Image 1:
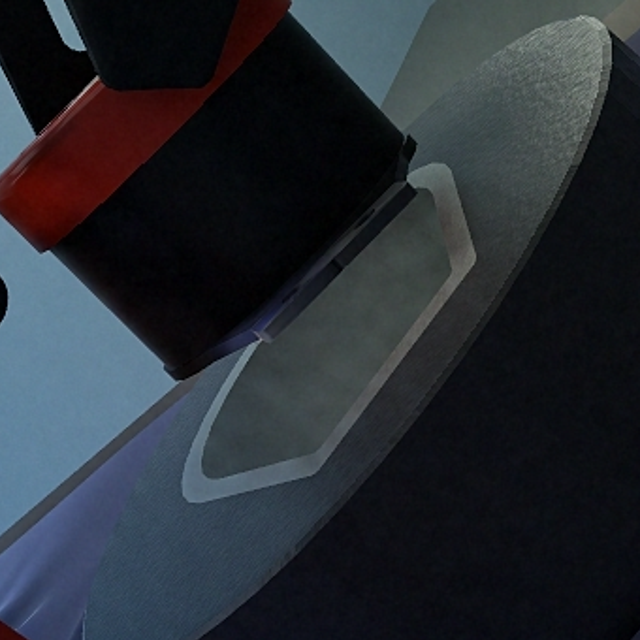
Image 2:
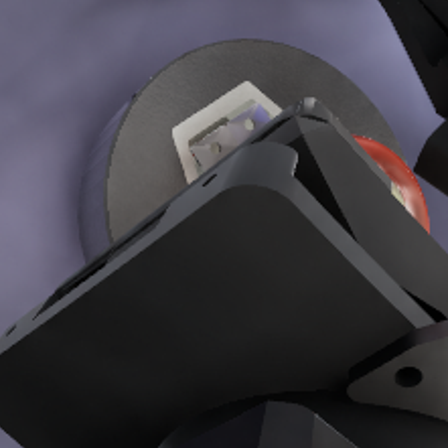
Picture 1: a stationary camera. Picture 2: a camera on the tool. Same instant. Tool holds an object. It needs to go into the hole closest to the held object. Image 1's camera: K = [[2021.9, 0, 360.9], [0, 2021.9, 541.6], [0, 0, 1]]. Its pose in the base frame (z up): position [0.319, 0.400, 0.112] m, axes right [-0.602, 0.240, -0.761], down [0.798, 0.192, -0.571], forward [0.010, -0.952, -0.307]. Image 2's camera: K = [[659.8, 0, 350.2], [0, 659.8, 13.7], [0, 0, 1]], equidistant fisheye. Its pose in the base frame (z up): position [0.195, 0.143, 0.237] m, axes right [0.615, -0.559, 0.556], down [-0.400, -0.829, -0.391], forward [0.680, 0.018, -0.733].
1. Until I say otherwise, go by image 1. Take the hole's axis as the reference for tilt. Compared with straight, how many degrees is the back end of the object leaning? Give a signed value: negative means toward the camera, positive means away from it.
+3°
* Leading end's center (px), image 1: (301, 261)
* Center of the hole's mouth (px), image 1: (325, 337)
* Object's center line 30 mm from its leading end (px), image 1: (155, 110)
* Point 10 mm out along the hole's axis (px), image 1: (273, 295)
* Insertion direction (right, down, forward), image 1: [0.76, 0.57, 0.31]
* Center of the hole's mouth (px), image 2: (279, 204)
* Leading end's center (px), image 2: (280, 210)
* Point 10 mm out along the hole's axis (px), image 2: (294, 199)
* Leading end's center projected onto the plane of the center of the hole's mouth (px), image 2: (266, 214)
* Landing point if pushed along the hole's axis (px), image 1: (352, 301)
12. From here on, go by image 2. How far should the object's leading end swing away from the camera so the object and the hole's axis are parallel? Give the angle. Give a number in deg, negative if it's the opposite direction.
-6
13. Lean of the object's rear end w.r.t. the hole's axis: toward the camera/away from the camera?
Toward
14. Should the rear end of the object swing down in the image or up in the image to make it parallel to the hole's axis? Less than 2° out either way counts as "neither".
Up
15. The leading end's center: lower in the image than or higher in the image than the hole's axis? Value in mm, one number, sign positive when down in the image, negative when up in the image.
2.0
